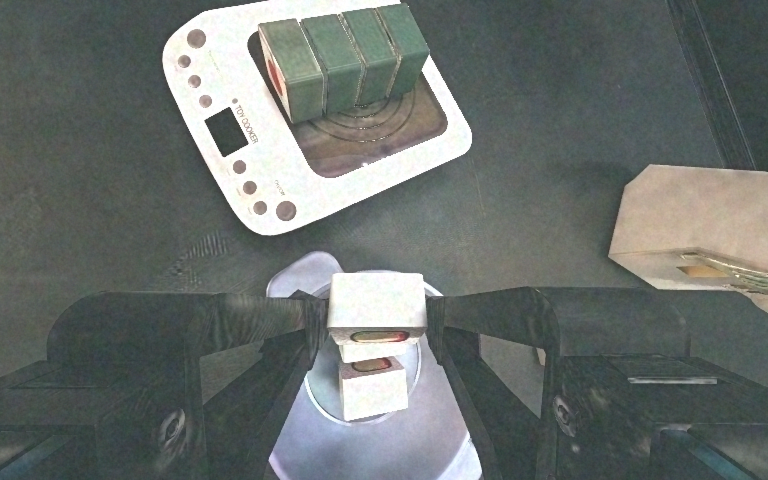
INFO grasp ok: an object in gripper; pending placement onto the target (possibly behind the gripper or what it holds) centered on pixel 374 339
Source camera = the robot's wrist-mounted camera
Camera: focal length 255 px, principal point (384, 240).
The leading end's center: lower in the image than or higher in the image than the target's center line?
lower
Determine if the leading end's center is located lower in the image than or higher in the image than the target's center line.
lower
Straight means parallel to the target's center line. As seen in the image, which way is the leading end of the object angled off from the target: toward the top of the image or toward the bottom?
bottom
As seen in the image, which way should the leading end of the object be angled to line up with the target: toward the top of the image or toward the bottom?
top
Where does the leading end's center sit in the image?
(376, 348)
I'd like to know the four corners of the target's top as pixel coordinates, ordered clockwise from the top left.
(342, 324), (401, 316), (405, 354), (344, 364)
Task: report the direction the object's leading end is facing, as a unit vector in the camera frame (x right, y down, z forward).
[-0.04, 0.52, 0.85]
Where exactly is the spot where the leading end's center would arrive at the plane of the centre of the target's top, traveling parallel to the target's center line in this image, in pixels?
(372, 343)
